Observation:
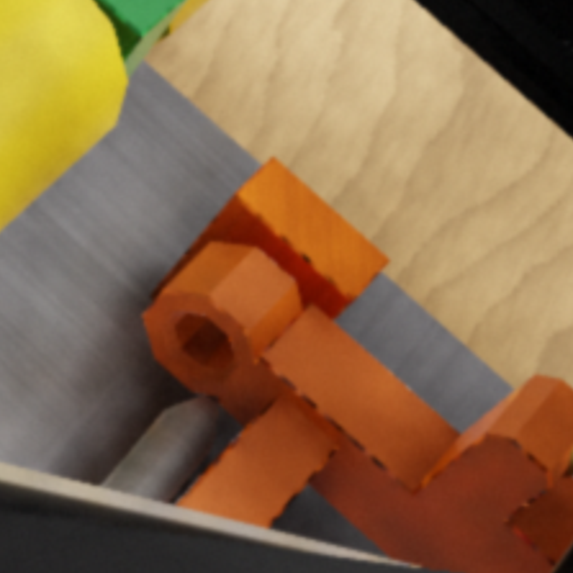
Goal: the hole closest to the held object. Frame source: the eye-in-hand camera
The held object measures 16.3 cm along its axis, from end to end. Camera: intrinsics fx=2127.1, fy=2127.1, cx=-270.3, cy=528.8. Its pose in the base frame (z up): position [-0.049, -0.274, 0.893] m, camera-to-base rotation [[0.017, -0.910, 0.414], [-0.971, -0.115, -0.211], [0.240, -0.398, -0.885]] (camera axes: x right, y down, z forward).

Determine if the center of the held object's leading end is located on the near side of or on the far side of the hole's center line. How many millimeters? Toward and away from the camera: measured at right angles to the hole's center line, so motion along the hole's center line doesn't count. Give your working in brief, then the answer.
Leading end at (206, 406), hole at (199, 345)
Gap along the axis ≈ 3.2 mm
Pushed straight in, it lands at (224, 387)
Its miss has a component of 14.2 px to the far side
Scale that way ≈ 6.29 px/mm
Offset = 14.2 / 6.29 = 2.3 mm
=> Far side, 2.3 mm

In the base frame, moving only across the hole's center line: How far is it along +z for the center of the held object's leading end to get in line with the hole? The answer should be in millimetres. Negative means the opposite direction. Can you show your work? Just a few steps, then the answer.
Move right ≈ -4.8 mm, along [-0.66, -0.75, 0.00]
Move to the far side ≈ -2.3 mm, along [0.00, 0.00, -1.00]
z: -4.8 × 0.0 + -2.3 × -1.0 = 2.3 mm
=> 2.3

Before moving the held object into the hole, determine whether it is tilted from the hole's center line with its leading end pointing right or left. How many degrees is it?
Left, 2°

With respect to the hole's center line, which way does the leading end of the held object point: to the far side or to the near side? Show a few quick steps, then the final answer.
Leading end at (206, 406)
10 mm back along its center line: (164, 457)
If it were straight, that would be at (151, 464)
The difference has a component of 12.4 px to the near side
At about 6.03 px/mm, that's 12.4 / 6.03 = 2.1 mm
Its rear end leans asin(2.1 / 10) = 12° that way, so its leading end points to the far side
=> Far side

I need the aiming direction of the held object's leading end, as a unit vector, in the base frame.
[0.77, -0.61, -0.21]

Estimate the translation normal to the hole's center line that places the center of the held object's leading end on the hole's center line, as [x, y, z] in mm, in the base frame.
[3.1, 3.6, 2.3]

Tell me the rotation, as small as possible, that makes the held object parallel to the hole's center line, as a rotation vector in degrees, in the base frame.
[-8, -9, -2]
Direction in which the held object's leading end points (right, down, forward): [0.56, -0.54, 0.63]
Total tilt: 12°
